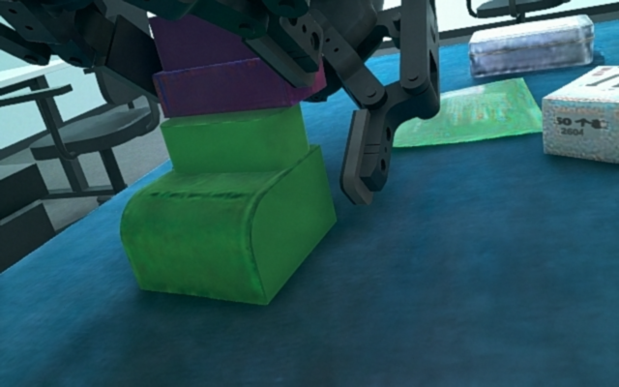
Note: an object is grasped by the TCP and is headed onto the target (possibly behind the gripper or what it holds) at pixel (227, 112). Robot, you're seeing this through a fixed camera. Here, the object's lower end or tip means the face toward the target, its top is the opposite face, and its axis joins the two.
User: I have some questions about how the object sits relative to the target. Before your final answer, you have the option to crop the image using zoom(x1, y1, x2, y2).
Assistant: zoom(90, 0, 420, 330)
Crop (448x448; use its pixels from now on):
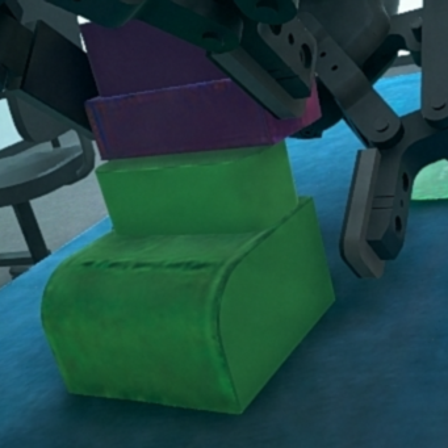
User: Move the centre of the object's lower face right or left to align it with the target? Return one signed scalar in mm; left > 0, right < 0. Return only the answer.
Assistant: 8
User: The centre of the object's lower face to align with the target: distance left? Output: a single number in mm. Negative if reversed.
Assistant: 8
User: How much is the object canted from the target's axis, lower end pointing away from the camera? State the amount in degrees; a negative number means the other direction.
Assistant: 0
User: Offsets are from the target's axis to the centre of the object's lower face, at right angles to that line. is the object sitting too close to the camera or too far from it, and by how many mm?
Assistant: too far from the camera, 4 mm
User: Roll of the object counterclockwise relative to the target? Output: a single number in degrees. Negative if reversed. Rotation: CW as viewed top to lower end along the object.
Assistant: 0
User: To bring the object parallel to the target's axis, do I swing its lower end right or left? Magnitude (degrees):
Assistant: 0°
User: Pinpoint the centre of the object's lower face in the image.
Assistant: [210, 140]
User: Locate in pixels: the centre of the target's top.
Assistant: [187, 152]
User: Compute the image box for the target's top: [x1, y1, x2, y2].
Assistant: [93, 132, 281, 171]
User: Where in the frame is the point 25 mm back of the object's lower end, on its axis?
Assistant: [189, 59]
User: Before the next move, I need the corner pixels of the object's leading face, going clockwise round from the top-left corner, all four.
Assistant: [101, 163], [160, 134], [322, 116], [273, 147]
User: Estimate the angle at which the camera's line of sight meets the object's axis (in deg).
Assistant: 79°
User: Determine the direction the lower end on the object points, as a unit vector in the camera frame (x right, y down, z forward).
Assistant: [0.21, 0.90, 0.38]
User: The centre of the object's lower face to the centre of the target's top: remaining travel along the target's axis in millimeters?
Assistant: 1 mm
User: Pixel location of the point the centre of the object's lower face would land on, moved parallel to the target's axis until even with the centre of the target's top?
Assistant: [211, 143]
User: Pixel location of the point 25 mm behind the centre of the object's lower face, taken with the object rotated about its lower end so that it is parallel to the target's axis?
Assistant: [189, 59]
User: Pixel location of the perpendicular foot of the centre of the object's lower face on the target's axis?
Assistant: [186, 148]
